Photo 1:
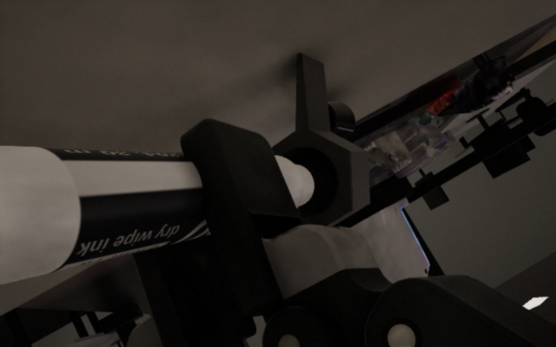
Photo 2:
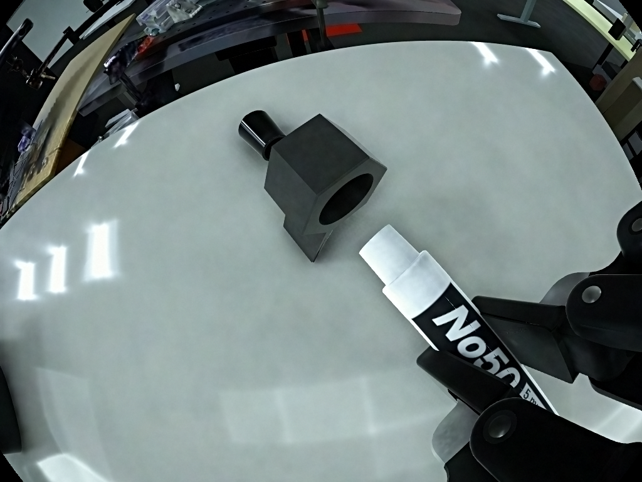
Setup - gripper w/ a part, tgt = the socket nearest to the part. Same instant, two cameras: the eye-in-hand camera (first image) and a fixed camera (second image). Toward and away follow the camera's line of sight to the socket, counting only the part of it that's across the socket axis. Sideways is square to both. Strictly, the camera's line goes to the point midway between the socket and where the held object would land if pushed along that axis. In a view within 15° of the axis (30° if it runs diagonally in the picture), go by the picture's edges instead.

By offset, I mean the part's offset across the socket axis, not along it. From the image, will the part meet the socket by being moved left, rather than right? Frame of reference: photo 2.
No
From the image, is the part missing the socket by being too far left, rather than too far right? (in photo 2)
Yes
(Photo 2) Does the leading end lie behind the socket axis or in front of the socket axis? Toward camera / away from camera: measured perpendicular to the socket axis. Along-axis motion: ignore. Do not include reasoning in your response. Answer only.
In front
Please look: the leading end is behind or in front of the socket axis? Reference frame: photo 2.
In front
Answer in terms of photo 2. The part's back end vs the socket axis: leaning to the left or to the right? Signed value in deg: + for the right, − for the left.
2
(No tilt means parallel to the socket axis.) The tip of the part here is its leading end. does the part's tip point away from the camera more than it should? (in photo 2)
no
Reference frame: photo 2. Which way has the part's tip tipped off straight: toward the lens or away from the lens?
Toward the lens, by 3°.
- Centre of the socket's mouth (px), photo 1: (304, 181)
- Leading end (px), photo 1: (294, 185)
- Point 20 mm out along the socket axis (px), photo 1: (278, 185)
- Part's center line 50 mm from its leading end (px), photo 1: (190, 195)
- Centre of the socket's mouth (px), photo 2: (347, 200)
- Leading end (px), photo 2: (374, 239)
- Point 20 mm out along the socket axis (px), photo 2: (391, 248)
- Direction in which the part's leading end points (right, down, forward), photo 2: [-0.65, -0.72, 0.24]
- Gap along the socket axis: 15 mm
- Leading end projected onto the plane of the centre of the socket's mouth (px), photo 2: (341, 202)
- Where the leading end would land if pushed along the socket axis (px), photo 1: (312, 182)
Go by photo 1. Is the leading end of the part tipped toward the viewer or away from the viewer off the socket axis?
Toward
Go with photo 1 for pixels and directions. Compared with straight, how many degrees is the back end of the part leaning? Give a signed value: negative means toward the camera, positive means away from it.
+3°
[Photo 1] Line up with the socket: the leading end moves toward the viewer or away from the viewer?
Away
